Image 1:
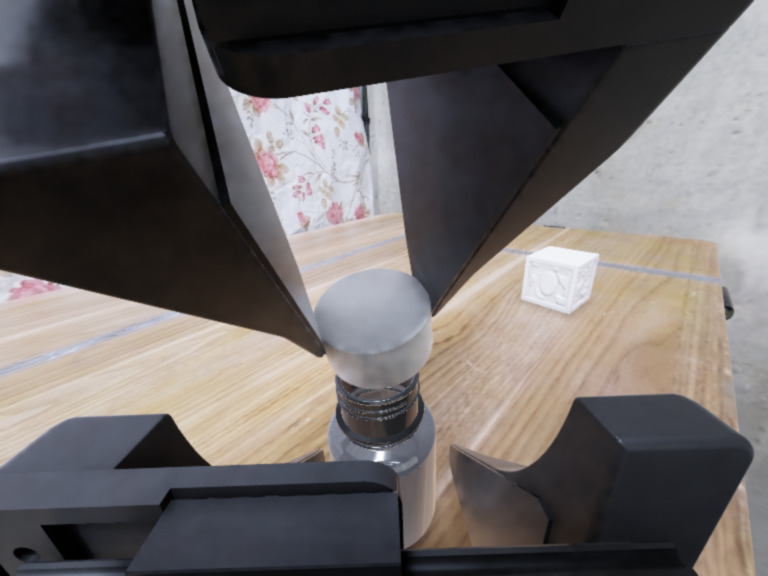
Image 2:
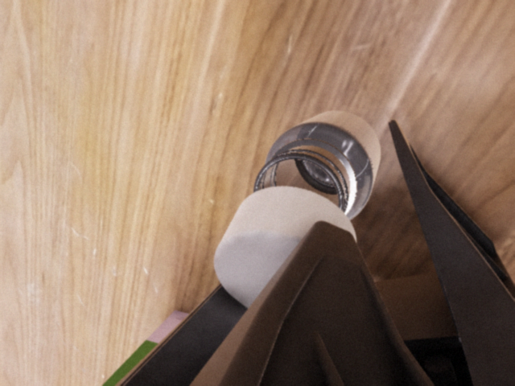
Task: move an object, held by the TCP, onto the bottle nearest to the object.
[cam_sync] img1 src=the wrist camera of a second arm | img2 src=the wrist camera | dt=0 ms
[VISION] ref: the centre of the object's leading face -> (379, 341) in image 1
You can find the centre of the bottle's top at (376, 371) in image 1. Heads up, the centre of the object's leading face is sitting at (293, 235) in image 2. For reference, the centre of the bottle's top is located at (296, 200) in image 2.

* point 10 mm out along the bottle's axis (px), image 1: (375, 350)
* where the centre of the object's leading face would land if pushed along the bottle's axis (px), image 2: (307, 214)

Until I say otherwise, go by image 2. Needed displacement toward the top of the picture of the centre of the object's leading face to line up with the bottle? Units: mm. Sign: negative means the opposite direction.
4.5

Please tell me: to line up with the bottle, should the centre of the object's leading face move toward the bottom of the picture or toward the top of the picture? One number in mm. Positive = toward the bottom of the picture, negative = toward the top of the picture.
-4.5
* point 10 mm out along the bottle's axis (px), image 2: (287, 210)
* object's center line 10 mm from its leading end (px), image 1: (375, 322)
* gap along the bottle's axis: 17.8 mm
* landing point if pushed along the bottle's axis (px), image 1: (382, 381)

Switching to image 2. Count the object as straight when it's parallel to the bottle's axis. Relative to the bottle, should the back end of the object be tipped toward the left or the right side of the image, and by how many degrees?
Toward the left side, 3 degrees

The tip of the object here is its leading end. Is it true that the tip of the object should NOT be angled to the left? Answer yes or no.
yes

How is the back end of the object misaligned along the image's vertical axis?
Tilted down

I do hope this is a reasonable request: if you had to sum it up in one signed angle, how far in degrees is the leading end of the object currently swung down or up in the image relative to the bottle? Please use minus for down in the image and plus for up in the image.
+18°
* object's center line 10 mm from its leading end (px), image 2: (285, 259)
